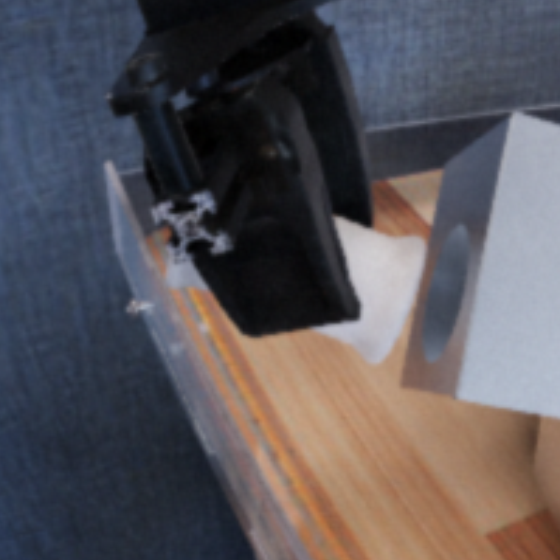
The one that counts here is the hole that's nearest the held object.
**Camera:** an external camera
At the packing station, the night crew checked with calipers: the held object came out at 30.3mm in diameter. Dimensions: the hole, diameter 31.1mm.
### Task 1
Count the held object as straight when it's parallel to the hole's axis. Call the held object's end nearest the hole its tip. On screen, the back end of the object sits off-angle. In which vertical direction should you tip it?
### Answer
Down
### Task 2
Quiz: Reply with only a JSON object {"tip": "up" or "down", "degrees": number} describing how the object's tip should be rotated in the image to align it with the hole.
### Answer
{"tip": "up", "degrees": 8}
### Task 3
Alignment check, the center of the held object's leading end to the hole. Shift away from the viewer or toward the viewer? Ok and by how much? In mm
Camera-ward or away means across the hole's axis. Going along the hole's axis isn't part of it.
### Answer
Unclear from this view: somewhere between 9.0 mm toward and 2.0 mm away. A closer look or another angle would help.
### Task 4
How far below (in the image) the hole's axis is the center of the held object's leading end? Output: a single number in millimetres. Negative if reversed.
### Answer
4.1
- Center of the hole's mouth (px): (444,293)
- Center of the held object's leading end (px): (400,302)
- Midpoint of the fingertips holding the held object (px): (314,277)
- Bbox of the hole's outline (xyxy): [422, 224, 469, 362]
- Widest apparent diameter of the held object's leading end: 135 px
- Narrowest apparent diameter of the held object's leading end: 24 px
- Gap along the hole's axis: 8.1 mm
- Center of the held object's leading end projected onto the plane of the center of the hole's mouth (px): (434,309)
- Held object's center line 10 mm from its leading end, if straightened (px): (357,292)
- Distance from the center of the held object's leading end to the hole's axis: 6.8 mm
